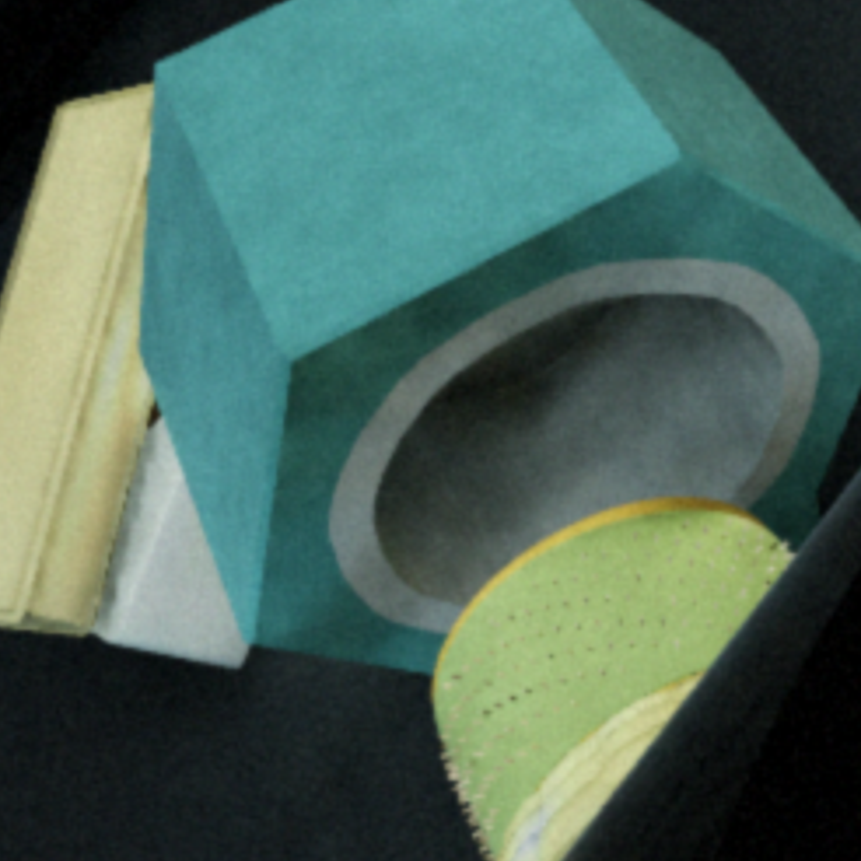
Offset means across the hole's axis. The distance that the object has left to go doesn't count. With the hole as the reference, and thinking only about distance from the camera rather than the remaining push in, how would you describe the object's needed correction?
Further from the camera
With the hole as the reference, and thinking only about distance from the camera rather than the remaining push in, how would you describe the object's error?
Closer to the camera than the target
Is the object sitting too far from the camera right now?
No
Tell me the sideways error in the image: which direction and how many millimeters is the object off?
Left, 5 mm
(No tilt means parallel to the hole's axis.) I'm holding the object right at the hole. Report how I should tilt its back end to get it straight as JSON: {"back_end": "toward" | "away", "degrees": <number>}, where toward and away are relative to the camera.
{"back_end": "away", "degrees": 5}
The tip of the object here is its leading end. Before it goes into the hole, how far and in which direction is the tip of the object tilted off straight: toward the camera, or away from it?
5° away from the camera
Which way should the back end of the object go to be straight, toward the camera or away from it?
Away from the camera, by 5°.
